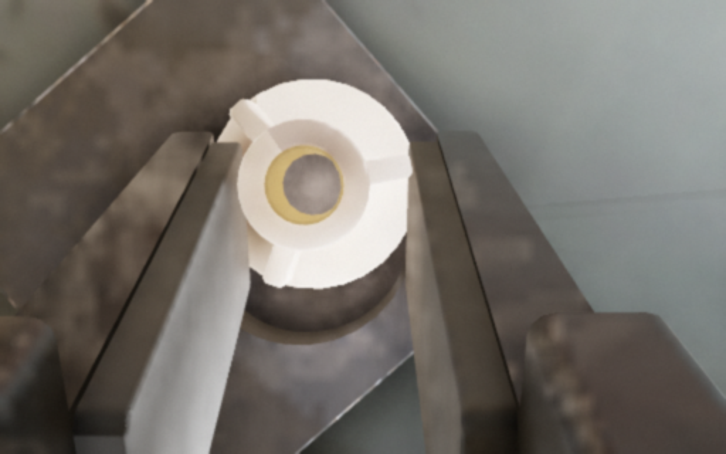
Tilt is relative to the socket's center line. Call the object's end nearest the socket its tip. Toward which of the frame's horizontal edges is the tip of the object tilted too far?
Toward the top edge

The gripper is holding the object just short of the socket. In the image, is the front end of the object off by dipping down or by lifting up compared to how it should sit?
up

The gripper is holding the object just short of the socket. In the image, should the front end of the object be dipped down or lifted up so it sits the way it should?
down

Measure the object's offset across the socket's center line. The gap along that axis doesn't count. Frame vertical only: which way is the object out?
Toward the top

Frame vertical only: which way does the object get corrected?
Toward the bottom

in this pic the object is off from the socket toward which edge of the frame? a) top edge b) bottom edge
a

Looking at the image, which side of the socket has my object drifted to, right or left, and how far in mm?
Right, 2 mm

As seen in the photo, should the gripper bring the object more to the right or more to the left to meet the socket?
It should bring it more to the left.
